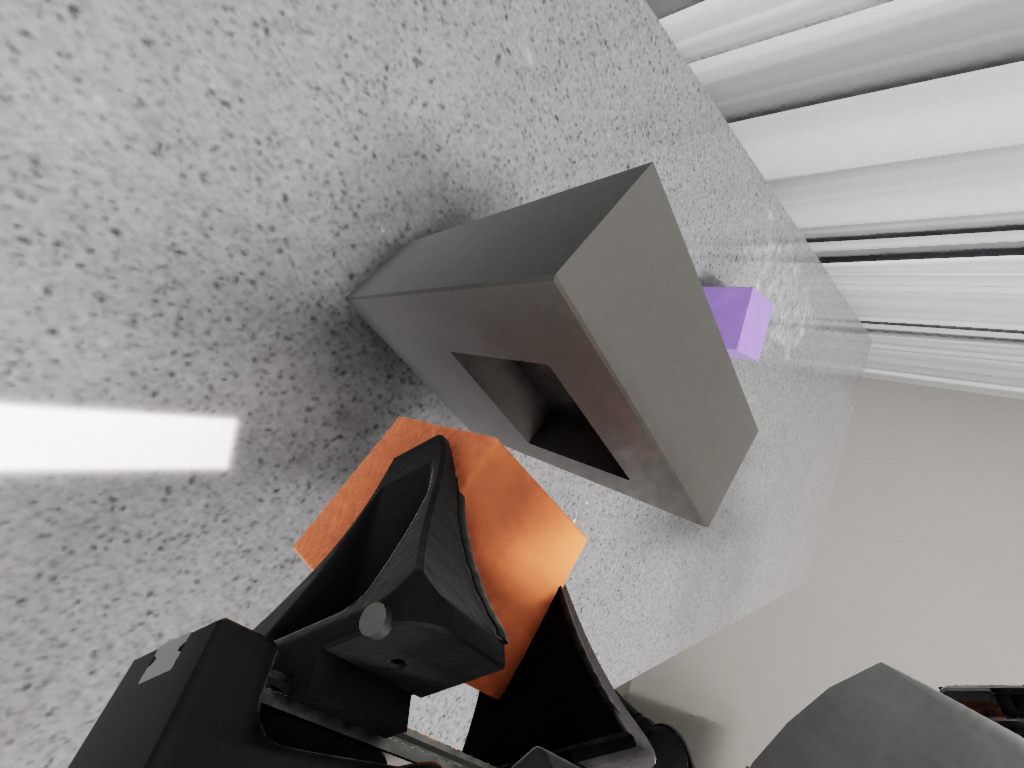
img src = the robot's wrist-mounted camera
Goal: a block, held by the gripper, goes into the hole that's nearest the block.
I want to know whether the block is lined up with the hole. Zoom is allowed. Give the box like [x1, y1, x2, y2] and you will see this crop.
[300, 260, 670, 630]
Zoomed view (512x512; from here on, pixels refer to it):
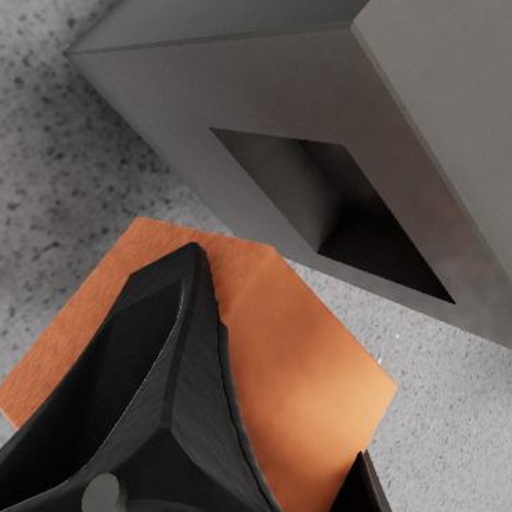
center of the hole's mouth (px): x=326, y=212
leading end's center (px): x=264, y=296
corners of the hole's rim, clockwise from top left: x=207, y=126, x=343, y=145, x=457, y=305, x=316, y=253
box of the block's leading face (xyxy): [137, 214, 400, 385]
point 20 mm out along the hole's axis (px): x=286, y=265
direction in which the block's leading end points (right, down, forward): [0.52, -0.74, 0.42]
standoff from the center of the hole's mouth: 30.8 mm
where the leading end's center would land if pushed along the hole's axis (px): x=327, y=212
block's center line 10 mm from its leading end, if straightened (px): x=241, y=326
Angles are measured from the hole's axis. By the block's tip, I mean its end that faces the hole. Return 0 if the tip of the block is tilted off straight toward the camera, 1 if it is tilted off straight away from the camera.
1
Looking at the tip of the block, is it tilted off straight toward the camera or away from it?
Away
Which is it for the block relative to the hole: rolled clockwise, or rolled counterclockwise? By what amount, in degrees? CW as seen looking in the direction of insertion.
1° clockwise
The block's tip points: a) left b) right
a
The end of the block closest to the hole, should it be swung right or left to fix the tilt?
It should be swung right.
